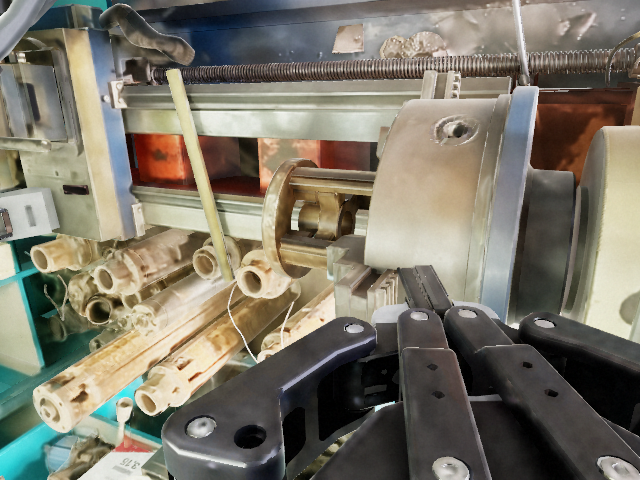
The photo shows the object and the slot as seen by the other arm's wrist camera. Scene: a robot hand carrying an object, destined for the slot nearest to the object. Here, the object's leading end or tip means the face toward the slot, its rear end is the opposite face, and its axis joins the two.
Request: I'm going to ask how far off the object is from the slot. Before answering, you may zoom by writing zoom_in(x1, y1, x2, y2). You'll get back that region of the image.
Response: zoom_in(0, 170, 100, 270)
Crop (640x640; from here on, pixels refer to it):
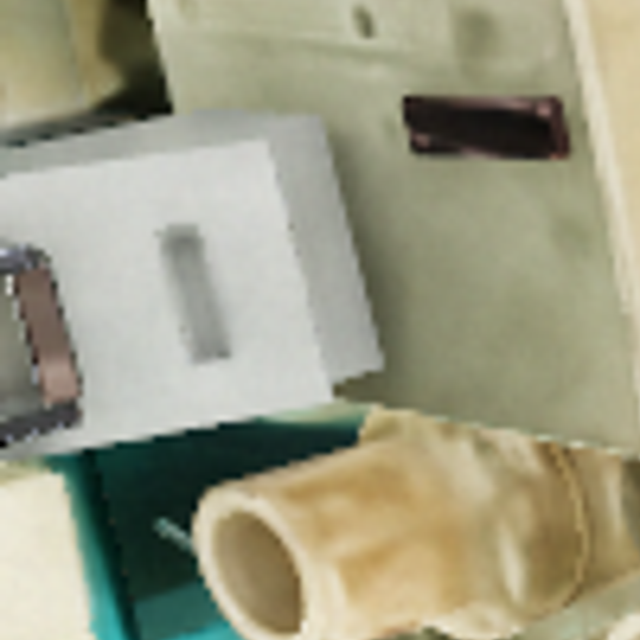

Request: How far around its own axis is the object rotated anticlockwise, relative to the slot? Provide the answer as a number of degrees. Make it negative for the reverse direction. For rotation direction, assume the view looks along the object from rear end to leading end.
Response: 0

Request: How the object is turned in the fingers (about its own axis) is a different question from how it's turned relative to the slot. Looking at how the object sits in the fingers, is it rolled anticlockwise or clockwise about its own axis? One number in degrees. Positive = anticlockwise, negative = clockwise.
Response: 0

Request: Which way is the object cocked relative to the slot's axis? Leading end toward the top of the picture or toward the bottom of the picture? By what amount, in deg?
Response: Can't tell exactly from this view: somewhere between 21° up and 9° down. I'd look again from closer, or from another side.
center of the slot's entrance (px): (42, 319)
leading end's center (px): (43, 328)
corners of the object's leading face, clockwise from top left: (5, 263), (44, 257), (81, 391), (43, 398)
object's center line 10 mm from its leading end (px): (45, 334)
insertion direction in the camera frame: [-0.54, -0.22, 0.81]
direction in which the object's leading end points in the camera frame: [-0.58, -0.20, 0.79]

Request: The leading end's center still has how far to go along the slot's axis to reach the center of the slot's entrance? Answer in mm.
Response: Hard to tell from nearly end-on: probably 0 to 47 mm. A side view would help.
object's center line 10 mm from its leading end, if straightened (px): (42, 335)
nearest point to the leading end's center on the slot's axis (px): (41, 327)
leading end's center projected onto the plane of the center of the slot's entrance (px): (44, 320)
